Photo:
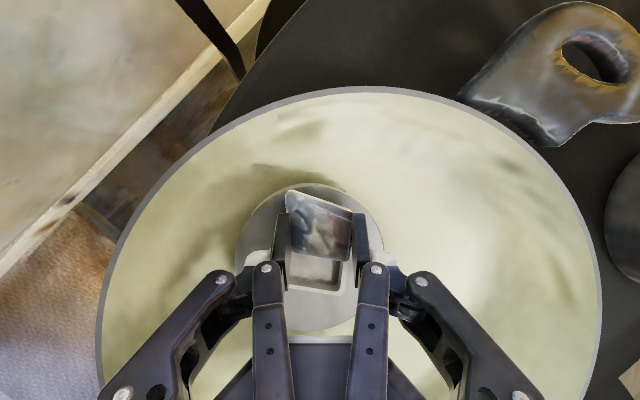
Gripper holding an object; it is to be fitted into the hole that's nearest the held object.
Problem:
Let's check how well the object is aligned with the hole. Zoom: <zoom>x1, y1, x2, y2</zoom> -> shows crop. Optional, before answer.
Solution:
<zoom>230, 60, 470, 300</zoom>
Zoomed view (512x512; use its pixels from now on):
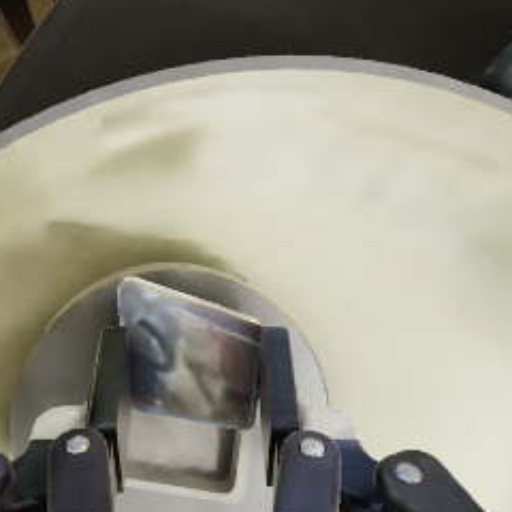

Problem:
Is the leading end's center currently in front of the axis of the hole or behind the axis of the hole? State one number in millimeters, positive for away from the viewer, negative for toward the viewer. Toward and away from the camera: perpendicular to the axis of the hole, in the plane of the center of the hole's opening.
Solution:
-25

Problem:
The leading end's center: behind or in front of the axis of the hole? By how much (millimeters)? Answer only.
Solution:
in front, 25 mm

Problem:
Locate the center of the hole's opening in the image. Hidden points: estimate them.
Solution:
[174, 429]

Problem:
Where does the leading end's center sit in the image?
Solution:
[186, 346]

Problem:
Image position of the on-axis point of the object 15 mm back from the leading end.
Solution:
[187, 358]

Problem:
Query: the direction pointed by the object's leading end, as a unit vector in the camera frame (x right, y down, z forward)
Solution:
[-0.03, -0.13, 0.99]

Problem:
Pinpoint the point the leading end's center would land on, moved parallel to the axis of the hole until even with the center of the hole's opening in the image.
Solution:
[184, 342]
